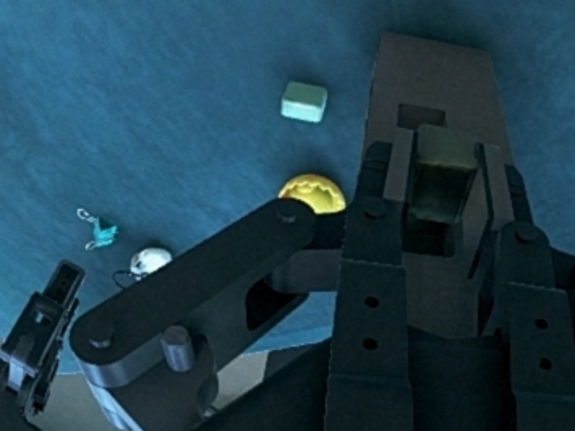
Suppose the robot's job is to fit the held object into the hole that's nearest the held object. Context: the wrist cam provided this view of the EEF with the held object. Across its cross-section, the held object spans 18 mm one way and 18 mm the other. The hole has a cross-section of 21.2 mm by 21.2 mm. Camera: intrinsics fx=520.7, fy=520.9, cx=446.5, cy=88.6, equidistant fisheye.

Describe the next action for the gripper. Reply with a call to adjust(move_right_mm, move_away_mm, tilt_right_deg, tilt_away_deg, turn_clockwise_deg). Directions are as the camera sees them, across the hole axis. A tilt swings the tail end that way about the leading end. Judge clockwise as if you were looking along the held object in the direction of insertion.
adjust(-0.2, -0.5, 1, 0, -3)
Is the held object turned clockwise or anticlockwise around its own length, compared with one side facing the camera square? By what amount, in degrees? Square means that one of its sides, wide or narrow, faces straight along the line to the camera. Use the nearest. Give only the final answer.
anticlockwise, 9 degrees
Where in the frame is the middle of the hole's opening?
(422, 229)
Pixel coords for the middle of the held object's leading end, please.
(431, 201)
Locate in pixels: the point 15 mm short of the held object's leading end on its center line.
(442, 165)
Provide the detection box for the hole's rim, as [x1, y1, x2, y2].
[389, 202, 455, 258]
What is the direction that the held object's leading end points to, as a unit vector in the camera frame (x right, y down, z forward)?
[-0.22, 0.83, 0.51]
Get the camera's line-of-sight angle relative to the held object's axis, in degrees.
47 degrees
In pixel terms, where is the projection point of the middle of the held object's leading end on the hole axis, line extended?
(430, 202)
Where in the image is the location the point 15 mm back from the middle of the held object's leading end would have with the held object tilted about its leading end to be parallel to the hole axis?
(442, 166)
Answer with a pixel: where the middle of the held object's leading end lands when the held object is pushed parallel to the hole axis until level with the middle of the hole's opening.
(423, 228)
